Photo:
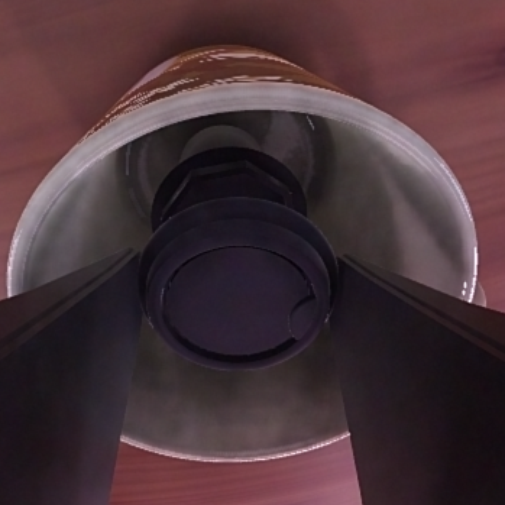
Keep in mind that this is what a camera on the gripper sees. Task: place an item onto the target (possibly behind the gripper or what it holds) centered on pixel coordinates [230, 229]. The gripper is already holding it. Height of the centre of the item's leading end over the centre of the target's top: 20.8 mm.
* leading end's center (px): [237, 285]
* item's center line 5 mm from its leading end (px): [238, 302]
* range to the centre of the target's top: 10.4 cm
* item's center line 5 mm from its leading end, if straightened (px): [240, 302]
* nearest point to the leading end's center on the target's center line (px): [238, 287]
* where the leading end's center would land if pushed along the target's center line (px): [229, 228]
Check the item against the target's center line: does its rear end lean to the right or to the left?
left
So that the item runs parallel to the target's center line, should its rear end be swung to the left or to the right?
right
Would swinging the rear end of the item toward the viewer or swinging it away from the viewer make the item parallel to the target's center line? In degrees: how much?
0°
